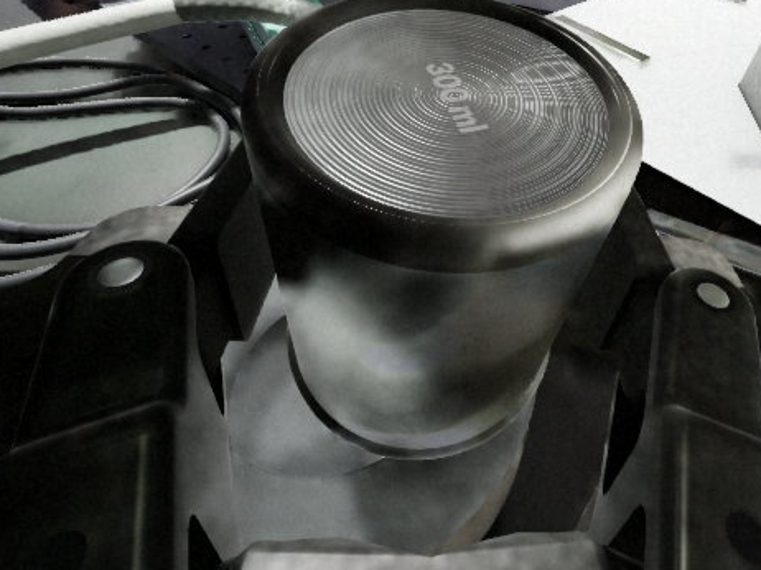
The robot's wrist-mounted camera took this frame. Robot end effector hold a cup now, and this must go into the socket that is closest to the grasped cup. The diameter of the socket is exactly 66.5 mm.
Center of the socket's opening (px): (343, 341)
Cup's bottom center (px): (425, 314)
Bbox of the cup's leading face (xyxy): [288, 213, 550, 460]
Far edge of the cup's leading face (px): (405, 214)
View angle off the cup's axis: 27 degrees
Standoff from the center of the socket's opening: 18.6 mm
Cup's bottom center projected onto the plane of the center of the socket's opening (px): (427, 355)

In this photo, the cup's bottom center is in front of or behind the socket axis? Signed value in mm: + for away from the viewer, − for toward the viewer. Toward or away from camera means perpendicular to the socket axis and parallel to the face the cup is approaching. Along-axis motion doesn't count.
-9.9

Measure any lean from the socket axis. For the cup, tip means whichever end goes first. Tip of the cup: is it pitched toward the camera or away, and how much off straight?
Away, 9°

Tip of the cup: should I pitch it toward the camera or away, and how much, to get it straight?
Toward, 9°

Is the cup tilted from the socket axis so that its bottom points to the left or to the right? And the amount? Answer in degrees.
3 degrees left
